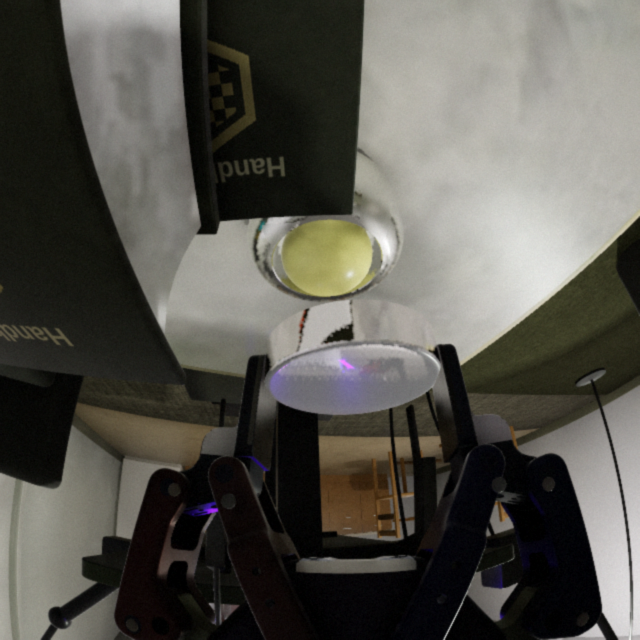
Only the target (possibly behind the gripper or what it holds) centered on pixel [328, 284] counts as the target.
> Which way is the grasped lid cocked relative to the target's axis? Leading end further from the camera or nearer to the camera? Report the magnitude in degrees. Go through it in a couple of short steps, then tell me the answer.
Leading end at [351, 351]
10 mm back along its center line: [353, 375]
If it were straight, that would be at [353, 375]
The difference has a component of 0.1 px nearer to the camera
At about 1.14 px/mm, that's 0.1 / 1.14 = 0.1 mm
Its back end leans asin(0.1 / 10) = 1° that way, so its leading end points further from the camera
=> 1° further

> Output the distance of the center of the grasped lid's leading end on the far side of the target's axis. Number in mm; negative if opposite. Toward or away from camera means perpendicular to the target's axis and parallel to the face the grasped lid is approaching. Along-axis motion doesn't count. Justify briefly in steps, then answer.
Leading end at [351, 351], target at [328, 284]
Gap along the axis ≈ 32.2 mm
Pushed straight on, it lands at [344, 286]
Its miss has a component of 3.6 px further from the camera
Scale that way ≈ 1.5 px/mm
Offset = 3.6 / 1.5 = 2.4 mm
=> 2.4
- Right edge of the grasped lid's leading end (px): [432, 344]
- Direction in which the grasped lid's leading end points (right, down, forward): [-0.03, -0.82, 0.57]
